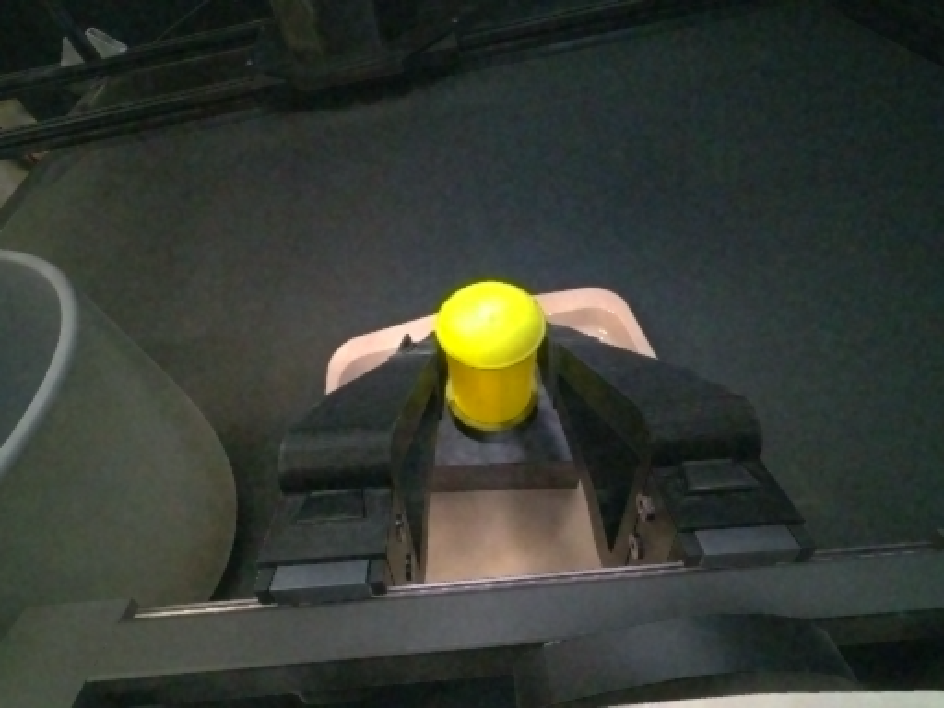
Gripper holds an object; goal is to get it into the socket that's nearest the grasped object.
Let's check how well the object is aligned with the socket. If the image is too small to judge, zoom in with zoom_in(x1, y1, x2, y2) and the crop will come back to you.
zoom_in(340, 250, 600, 510)
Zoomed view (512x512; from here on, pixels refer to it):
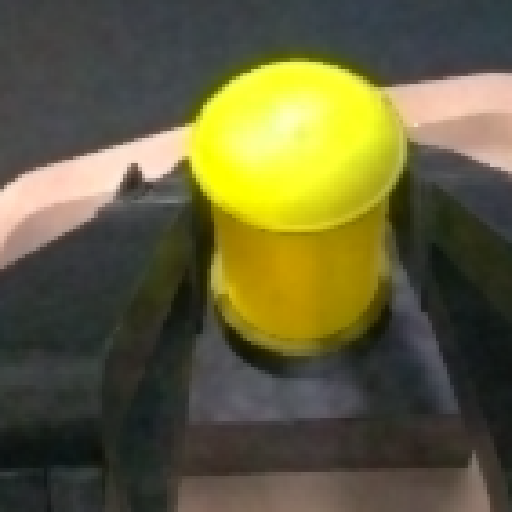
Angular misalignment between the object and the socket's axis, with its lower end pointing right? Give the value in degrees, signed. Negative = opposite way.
-4
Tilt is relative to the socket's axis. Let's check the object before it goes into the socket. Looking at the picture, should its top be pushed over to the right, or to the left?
Left
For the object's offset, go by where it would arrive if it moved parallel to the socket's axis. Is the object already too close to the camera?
No
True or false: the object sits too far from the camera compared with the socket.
True
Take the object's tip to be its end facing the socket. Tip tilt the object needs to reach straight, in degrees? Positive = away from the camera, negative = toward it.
-2°
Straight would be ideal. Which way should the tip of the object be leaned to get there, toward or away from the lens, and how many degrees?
Toward the lens, 2°
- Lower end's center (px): (301, 274)
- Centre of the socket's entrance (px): (303, 295)
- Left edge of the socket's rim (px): (214, 311)
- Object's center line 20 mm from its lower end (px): (299, 217)
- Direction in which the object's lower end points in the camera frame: [0.05, 0.57, 0.82]
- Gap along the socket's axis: 4.5 mm
